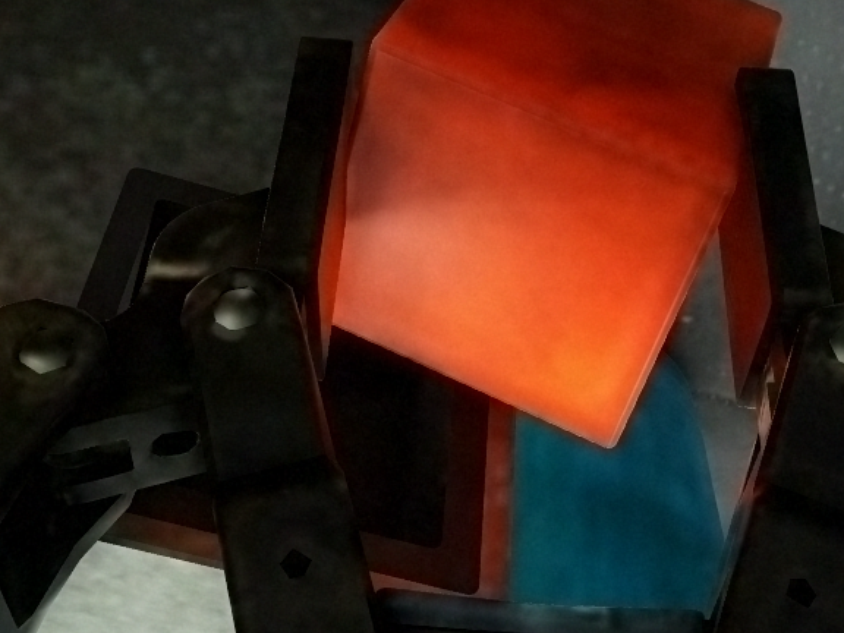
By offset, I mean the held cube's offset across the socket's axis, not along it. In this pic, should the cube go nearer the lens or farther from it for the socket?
Nearer
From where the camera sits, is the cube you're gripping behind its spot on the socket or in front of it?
Behind
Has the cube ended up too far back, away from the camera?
Yes
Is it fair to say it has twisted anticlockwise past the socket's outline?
No
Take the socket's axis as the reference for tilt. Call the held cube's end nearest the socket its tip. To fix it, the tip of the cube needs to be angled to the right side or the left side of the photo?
It needs to be angled to the left side.
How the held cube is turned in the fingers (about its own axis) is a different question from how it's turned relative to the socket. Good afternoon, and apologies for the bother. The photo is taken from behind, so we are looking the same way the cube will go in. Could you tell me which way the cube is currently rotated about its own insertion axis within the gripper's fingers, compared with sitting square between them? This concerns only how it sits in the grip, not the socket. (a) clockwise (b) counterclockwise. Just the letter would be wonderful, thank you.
a
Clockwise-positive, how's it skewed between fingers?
+17°
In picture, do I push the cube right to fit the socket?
No
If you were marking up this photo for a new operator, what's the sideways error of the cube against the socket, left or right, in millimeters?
Right, 25.0 mm
